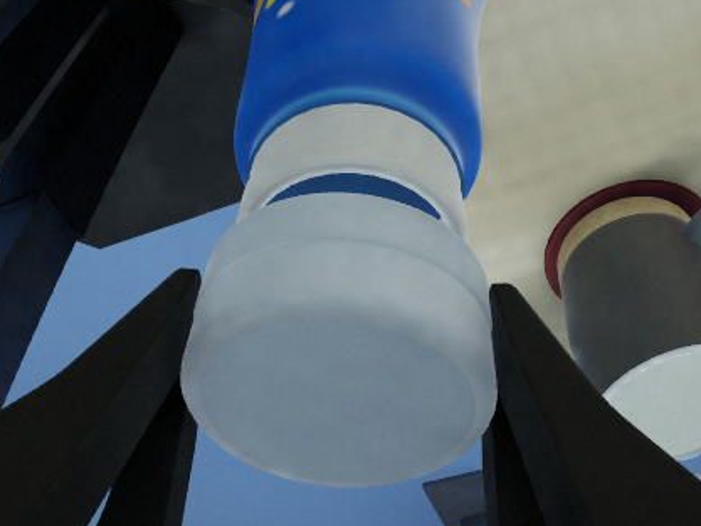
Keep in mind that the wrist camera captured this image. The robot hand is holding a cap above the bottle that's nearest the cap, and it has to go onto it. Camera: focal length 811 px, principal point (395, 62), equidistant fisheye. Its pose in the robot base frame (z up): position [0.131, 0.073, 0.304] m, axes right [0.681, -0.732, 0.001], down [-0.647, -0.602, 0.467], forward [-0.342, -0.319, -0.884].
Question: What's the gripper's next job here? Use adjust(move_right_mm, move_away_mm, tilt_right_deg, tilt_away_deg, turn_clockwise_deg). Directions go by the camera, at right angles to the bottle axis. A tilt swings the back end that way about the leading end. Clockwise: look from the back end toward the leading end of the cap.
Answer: adjust(0.3, -2.7, 1, -1, 0)

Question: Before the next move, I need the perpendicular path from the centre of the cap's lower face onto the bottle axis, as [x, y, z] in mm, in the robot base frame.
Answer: [2.3, 1.4, 0.0]

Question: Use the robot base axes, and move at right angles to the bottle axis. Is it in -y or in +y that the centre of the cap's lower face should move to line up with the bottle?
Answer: +y

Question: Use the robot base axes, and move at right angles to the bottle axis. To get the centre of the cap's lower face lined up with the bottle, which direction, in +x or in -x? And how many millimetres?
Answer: +x, 2.3 mm

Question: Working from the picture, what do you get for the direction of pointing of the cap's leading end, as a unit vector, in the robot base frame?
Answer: [0.02, 0.00, -1.00]

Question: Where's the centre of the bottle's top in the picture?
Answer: (350, 255)

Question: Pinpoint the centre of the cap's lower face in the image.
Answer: (345, 300)

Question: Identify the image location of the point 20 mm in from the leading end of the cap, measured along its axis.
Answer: (336, 411)

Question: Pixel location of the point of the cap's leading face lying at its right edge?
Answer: (487, 309)

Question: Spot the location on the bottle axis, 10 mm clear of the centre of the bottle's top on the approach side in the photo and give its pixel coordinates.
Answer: (347, 302)

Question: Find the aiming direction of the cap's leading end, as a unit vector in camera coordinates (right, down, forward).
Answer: [0.01, -0.48, 0.88]

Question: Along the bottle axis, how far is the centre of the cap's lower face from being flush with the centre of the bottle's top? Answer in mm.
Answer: 7.1 mm

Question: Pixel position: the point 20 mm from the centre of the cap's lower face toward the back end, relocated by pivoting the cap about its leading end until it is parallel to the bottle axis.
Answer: (338, 409)

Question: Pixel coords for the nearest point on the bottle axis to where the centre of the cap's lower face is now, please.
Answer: (348, 287)

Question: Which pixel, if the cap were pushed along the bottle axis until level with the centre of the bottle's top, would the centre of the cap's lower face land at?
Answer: (347, 268)
